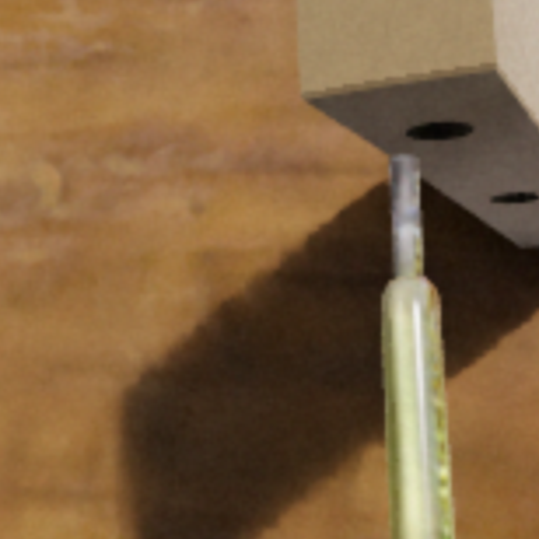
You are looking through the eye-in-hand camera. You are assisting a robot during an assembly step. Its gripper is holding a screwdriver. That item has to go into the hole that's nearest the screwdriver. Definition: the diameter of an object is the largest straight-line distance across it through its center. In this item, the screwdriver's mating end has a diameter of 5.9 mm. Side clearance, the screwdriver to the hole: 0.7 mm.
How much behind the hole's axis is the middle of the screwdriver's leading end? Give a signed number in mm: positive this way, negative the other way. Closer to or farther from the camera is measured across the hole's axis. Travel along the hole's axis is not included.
1
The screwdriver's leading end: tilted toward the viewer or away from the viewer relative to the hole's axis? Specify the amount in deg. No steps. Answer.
Away, 9°
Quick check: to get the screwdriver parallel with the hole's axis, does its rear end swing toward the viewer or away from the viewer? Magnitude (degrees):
Away, 9°
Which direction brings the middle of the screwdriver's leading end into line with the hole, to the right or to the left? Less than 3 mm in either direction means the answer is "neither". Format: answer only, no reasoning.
Right
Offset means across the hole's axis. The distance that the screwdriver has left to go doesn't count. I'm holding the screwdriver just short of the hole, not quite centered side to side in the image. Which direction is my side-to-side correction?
Rightward.
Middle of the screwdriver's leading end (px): (403, 157)
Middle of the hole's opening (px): (440, 131)
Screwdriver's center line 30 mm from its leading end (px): (417, 435)
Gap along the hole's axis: 2 mm
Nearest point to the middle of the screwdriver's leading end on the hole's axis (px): (441, 151)
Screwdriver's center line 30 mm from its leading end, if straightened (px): (421, 438)
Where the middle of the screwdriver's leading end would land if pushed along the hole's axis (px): (402, 137)
